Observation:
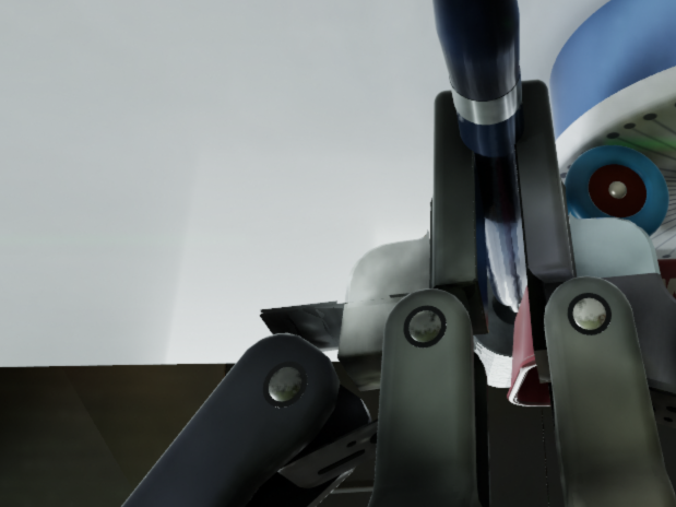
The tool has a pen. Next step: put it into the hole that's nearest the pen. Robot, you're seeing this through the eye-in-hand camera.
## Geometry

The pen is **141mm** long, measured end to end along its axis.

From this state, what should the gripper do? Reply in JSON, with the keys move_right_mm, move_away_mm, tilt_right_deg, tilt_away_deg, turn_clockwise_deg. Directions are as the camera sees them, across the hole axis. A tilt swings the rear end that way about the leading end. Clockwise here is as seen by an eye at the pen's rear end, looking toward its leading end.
{"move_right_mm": -0.9, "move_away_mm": 2.9, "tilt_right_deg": 9, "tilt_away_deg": -1, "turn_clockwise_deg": 0}
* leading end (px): [516, 305]
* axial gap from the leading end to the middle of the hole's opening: 6 mm
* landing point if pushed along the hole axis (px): [514, 313]
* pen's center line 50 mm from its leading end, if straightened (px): [541, 229]
